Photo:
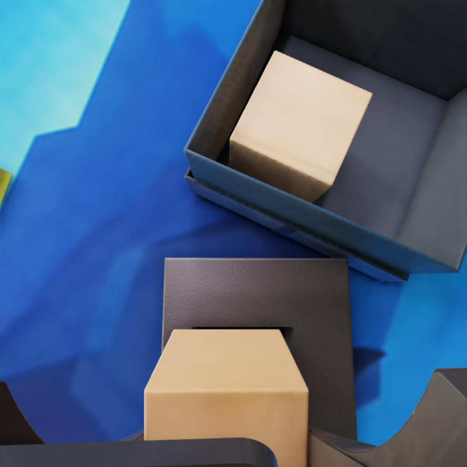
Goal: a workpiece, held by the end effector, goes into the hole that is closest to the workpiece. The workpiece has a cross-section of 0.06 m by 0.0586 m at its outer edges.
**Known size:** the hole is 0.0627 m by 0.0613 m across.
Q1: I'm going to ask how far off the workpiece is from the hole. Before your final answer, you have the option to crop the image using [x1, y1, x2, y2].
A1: [80, 207, 340, 467]
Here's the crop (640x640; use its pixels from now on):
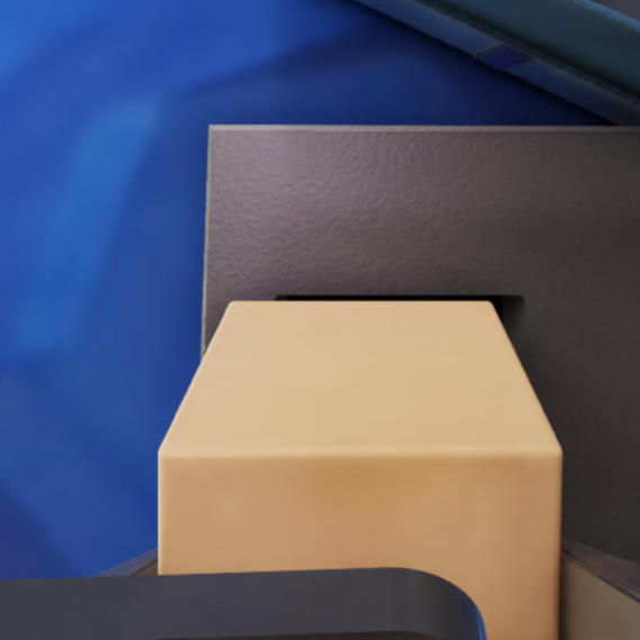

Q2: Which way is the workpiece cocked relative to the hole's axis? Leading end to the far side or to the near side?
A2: Near side

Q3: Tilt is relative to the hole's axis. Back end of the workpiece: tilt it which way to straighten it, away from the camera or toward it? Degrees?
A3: Toward the camera, 11°

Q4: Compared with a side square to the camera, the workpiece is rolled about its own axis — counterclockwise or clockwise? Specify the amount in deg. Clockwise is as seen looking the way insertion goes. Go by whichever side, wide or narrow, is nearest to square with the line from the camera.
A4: 0°

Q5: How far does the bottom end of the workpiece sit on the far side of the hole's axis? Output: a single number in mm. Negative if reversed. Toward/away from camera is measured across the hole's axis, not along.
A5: -4.1

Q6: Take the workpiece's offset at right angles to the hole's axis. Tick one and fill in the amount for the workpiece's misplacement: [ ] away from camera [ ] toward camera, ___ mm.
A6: Toward camera, 4.1 mm
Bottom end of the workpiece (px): [360, 430]
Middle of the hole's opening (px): [400, 430]
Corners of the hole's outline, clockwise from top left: [274, 295], [524, 294], [531, 572], [268, 573]
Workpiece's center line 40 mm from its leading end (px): [360, 554]
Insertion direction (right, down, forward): [-0.02, 0.14, 0.99]
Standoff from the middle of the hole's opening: 11.0 mm
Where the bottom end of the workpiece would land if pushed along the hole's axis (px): [360, 415]
